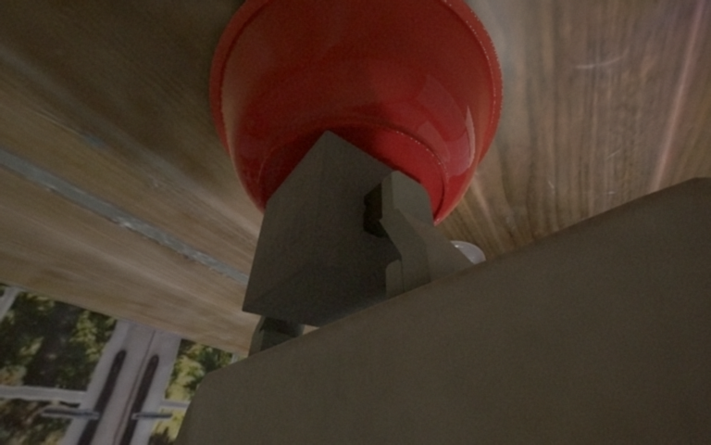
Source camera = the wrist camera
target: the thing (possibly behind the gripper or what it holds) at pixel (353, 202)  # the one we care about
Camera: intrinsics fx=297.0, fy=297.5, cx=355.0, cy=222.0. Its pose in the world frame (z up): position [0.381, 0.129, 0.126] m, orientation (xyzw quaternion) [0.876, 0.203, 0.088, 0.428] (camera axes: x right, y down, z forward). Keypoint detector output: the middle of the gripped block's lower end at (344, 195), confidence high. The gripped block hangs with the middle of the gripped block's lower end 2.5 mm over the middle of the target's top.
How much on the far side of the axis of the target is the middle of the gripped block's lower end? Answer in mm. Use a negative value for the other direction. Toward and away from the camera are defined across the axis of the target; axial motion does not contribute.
-7.7
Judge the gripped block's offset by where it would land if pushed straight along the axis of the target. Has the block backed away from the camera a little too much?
No
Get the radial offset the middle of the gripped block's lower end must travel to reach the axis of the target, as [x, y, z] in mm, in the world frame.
[7.1, -5.3, 0.0]
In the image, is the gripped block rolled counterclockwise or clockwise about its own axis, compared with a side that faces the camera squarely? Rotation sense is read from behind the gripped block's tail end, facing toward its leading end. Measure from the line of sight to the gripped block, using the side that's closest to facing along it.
Clockwise
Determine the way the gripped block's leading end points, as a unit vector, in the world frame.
[-0.03, 0.05, -1.00]
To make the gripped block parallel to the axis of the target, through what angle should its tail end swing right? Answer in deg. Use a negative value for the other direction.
-1
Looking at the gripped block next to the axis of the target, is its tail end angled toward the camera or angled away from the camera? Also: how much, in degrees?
Away, 3°
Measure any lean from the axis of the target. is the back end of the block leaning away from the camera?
yes
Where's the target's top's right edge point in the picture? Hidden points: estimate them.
(423, 206)
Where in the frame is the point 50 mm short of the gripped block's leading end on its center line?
(339, 299)
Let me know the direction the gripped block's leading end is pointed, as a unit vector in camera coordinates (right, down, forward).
[0.01, -0.82, 0.57]
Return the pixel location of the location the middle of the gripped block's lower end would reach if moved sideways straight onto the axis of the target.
(352, 206)
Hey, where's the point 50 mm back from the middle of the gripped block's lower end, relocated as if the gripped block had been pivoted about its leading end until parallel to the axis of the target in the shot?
(338, 296)
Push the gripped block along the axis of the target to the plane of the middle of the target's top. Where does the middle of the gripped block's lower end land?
(344, 191)
